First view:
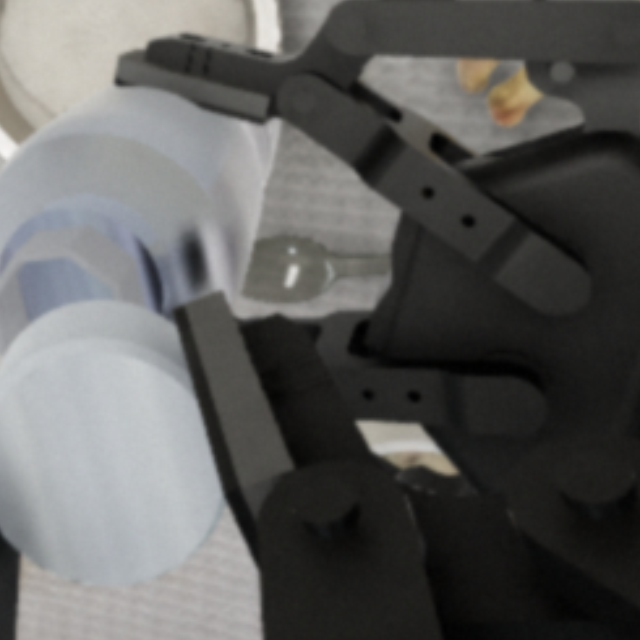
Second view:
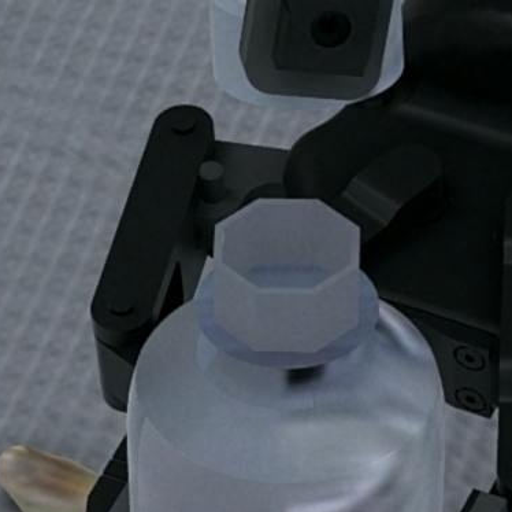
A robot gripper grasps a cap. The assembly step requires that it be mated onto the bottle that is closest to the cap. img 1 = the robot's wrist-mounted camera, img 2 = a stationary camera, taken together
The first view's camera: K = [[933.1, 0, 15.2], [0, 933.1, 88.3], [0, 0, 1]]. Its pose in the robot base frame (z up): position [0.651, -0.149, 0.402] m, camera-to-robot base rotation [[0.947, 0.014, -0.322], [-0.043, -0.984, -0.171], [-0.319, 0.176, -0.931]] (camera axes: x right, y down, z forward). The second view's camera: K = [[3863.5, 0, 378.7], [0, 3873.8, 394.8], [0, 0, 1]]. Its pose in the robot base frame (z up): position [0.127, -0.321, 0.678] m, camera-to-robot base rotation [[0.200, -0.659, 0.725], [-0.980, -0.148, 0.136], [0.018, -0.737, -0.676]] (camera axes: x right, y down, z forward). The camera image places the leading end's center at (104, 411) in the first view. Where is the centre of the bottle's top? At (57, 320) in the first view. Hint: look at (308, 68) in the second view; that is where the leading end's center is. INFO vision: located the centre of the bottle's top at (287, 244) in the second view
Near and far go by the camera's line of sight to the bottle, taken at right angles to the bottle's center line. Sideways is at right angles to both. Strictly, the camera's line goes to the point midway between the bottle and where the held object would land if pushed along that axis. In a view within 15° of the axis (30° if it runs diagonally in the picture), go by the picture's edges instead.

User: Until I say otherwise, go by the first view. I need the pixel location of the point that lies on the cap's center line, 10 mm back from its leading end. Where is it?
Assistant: (102, 444)

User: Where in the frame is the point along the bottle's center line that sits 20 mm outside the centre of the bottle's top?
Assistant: (19, 375)

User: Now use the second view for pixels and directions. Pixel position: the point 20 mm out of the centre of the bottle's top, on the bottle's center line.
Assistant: (287, 151)

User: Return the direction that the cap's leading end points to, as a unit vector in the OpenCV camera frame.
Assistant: [0.04, 0.86, 0.50]

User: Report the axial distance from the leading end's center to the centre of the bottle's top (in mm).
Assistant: 26.3

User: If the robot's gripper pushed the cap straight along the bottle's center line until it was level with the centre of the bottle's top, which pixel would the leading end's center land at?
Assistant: (307, 191)

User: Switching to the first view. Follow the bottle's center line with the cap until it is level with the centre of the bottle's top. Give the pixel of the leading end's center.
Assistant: (141, 331)

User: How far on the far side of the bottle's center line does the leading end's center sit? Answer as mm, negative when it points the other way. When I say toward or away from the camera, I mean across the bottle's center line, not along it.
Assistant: -6.6

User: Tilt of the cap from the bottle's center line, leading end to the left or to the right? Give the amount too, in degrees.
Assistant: 7 deg left

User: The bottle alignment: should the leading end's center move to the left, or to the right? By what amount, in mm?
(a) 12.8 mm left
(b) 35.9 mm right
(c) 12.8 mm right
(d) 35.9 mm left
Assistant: a

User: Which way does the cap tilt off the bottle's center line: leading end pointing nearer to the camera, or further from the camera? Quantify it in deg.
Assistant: 11 deg further

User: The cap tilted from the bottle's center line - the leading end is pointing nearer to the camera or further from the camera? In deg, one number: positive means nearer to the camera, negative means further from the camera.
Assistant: -11
